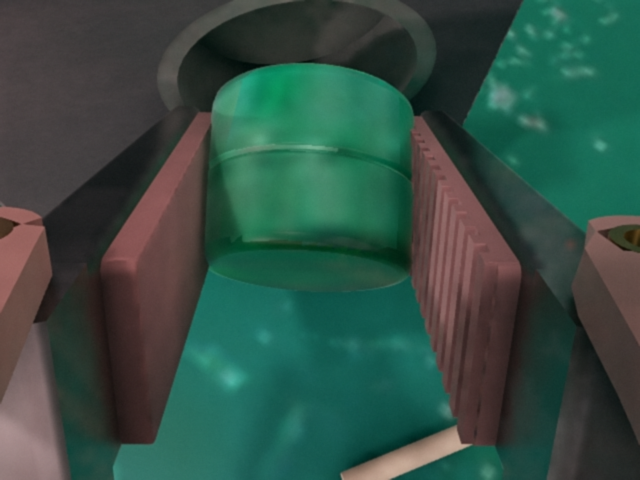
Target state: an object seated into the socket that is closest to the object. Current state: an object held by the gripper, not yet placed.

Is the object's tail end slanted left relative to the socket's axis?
yes
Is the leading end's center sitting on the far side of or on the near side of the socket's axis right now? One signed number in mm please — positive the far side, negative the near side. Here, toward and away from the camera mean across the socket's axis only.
+2.8
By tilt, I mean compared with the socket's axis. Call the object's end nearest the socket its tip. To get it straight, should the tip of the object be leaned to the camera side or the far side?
Lean it 4° to the far side.
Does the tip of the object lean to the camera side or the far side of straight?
It leans to the camera side, by 4°.
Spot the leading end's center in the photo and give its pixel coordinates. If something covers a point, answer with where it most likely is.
(313, 109)
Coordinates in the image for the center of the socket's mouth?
(298, 79)
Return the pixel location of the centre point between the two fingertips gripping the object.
(309, 173)
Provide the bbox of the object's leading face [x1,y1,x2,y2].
[214, 59, 413, 147]
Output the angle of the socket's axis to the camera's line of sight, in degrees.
57
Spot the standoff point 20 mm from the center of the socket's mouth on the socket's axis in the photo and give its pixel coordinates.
(315, 195)
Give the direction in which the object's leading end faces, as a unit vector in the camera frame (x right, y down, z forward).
[0.06, -0.96, 0.26]
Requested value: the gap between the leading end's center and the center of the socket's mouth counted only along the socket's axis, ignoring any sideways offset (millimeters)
4.1
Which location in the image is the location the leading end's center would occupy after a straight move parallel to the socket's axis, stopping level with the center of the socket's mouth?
(310, 87)
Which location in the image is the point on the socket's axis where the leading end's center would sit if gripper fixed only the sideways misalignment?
(302, 102)
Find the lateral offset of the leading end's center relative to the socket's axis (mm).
3.2
